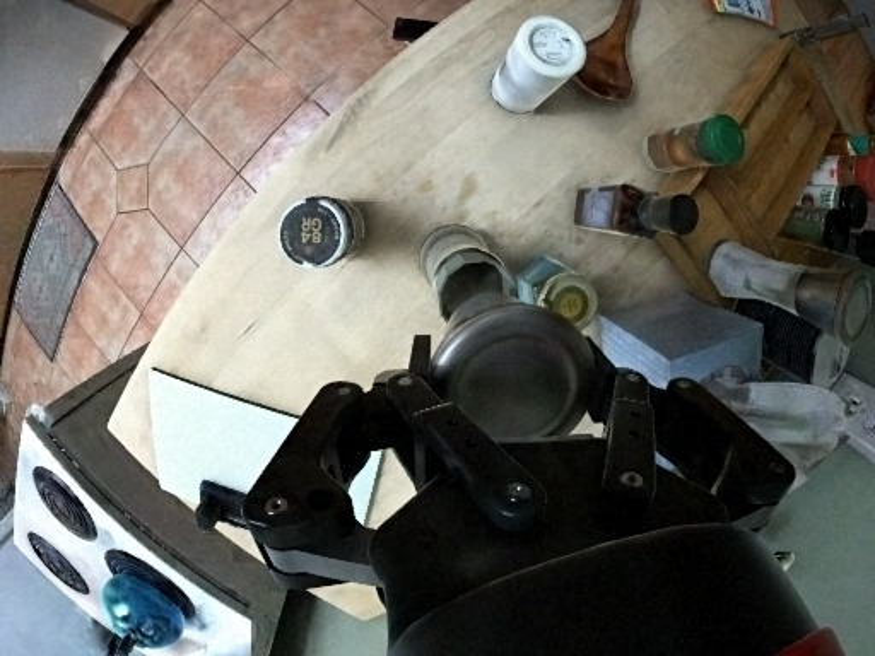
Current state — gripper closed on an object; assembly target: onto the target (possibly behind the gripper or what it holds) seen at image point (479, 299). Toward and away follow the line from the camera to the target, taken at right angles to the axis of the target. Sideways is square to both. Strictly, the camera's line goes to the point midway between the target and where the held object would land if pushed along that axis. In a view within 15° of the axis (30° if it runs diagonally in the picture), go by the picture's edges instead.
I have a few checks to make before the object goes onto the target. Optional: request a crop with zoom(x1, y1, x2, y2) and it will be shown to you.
zoom(350, 240, 590, 480)
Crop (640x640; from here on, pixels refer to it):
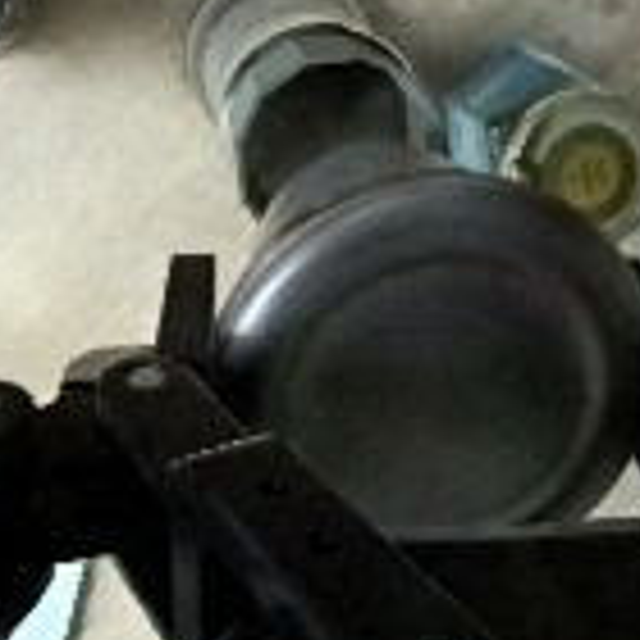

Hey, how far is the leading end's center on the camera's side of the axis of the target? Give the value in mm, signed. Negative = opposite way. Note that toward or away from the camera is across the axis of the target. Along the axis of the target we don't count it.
-18.4

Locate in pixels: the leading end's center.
(379, 264)

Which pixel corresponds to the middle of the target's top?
(344, 161)

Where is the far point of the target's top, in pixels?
(395, 251)

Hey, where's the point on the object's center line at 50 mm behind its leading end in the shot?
(426, 374)

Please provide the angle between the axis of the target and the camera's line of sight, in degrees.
15°

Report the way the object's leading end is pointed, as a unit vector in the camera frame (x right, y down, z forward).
[-0.01, -0.30, 0.96]

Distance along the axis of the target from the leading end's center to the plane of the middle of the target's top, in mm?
Hard to tell at this size: roughly 1 to 22 mm. A closer look would settle it.

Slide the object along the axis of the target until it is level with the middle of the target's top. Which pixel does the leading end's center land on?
(370, 248)

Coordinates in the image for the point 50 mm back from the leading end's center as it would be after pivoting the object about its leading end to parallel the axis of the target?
(436, 372)

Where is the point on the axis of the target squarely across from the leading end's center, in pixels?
(352, 172)

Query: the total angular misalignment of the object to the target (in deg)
2°
